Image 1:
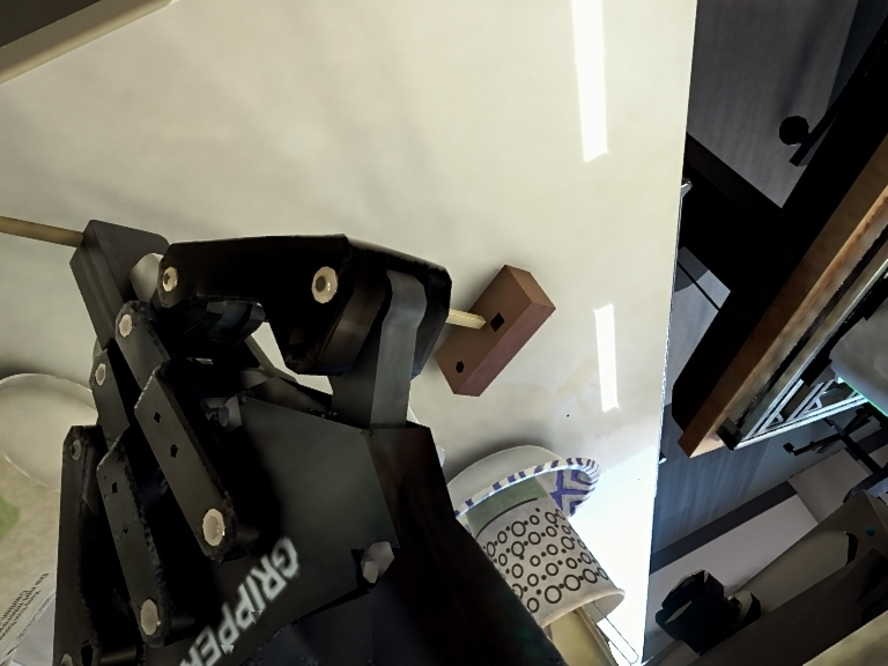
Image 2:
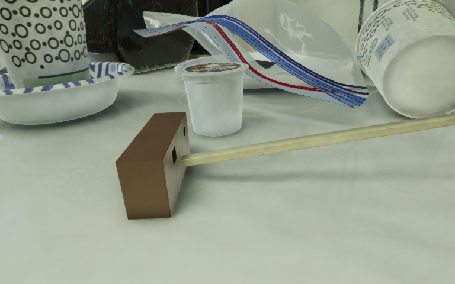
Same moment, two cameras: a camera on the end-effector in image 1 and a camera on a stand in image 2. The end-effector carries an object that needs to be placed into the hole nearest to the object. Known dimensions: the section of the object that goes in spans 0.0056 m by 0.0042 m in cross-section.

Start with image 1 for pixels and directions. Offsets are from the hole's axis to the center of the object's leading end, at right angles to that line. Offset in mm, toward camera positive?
-9.7 mm

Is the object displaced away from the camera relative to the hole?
Yes

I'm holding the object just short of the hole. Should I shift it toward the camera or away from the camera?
I should shift it toward the camera.

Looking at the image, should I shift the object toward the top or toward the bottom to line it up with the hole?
Shift it toward the top of the image.

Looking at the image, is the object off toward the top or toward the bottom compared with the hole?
It's off toward the bottom of the image.

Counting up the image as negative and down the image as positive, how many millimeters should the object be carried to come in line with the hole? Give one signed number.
-2.0 mm

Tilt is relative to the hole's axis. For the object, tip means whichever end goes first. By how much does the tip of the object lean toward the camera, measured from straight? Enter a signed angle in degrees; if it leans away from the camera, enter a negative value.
-12°

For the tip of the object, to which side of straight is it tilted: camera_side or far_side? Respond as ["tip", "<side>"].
["tip", "far_side"]

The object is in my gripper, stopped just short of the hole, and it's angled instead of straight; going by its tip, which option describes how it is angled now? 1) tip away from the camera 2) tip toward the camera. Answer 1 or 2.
1
